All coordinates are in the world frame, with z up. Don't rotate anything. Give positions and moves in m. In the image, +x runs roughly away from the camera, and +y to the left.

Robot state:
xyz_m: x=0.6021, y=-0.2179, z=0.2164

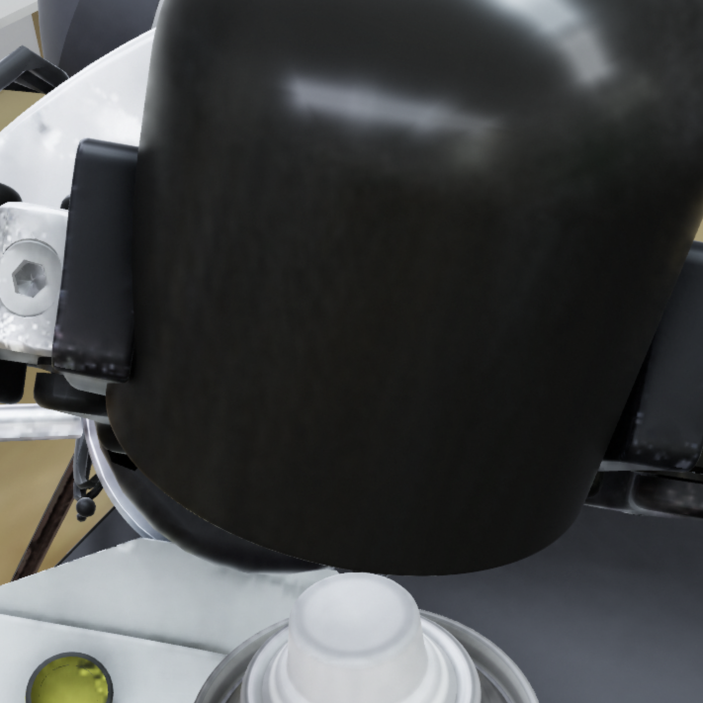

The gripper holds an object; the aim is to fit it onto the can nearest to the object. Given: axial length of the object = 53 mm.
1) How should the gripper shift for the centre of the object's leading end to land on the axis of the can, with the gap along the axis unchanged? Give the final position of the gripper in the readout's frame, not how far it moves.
x=0.6036, y=-0.2174, z=0.2164
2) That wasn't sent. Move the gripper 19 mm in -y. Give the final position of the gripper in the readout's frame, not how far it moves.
x=0.6021, y=-0.2369, z=0.2164
